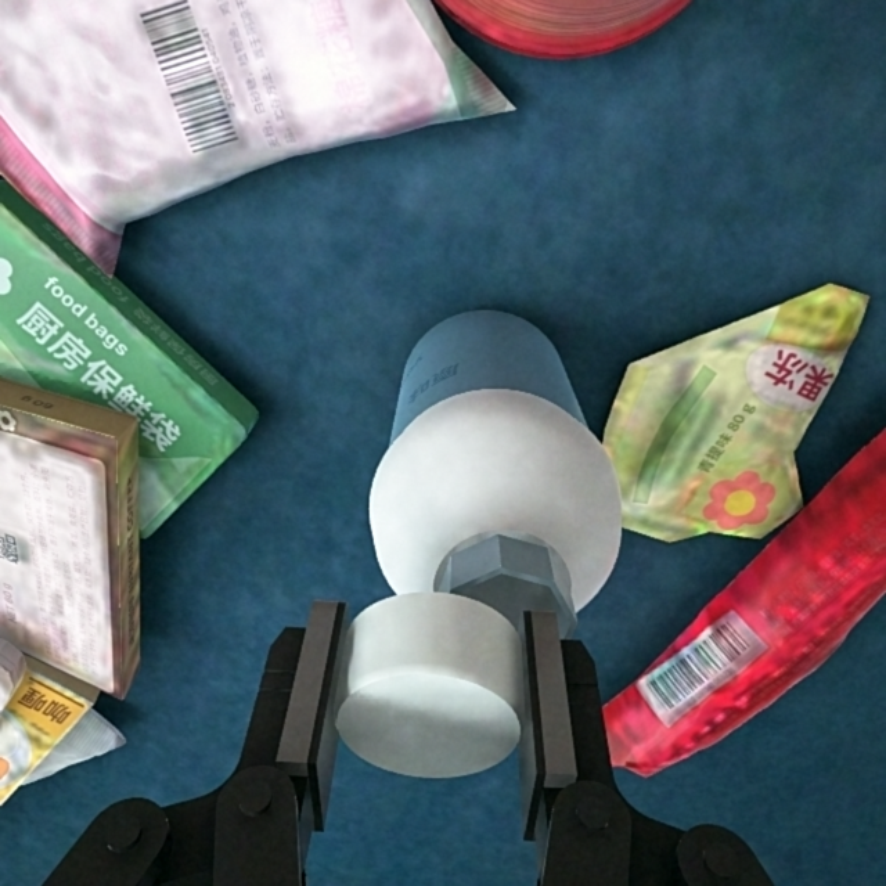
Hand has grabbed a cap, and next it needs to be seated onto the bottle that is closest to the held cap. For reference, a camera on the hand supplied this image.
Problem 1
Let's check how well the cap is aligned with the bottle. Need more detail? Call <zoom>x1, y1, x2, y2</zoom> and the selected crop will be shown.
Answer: <zoom>290, 420, 730, 860</zoom>
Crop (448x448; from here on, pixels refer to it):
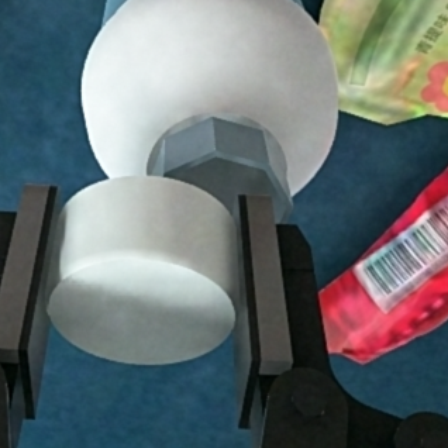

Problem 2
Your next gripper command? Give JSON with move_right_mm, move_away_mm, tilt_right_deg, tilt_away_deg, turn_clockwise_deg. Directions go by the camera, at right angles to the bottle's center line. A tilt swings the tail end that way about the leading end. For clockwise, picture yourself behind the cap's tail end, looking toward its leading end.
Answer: {"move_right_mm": 15.2, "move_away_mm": 1.4, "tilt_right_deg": 2, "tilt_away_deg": -15, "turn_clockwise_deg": 0}

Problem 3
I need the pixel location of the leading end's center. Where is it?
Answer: (146, 236)

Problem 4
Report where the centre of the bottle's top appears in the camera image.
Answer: (220, 212)

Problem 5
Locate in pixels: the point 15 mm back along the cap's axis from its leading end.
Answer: (142, 303)

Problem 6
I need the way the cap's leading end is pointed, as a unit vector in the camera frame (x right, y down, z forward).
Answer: [0.05, -0.61, 0.79]

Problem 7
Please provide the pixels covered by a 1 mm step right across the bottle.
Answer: 4.8

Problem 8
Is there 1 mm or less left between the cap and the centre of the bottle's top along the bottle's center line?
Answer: No

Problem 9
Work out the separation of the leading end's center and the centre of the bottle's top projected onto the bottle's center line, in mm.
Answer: 9 mm

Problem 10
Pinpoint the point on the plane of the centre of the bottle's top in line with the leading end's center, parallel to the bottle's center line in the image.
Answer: (147, 208)
